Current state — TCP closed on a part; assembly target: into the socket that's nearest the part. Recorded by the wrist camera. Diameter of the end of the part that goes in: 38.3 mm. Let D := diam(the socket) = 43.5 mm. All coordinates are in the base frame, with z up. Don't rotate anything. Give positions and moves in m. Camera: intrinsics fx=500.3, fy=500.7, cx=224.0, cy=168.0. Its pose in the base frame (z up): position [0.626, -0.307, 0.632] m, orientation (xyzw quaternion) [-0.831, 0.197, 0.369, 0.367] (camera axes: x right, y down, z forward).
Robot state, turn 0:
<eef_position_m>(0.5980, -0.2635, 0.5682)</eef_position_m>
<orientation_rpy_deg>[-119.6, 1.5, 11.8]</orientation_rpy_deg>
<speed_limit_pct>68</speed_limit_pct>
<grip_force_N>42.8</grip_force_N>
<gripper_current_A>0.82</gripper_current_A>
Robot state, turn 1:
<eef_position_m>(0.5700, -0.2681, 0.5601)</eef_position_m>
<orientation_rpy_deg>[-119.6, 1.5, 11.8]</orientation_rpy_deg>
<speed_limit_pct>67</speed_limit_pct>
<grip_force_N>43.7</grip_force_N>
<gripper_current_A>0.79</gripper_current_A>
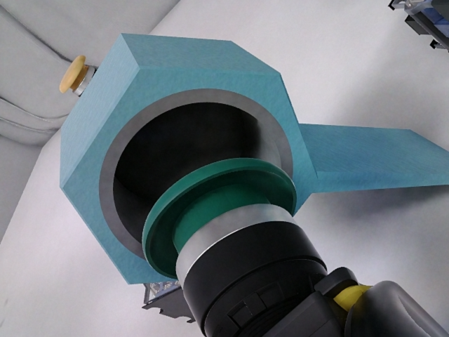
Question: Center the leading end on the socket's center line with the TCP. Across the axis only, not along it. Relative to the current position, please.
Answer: (0.0011, 0.0004, 0.0022)
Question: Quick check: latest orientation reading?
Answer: [-119.6, 1.5, 11.8]
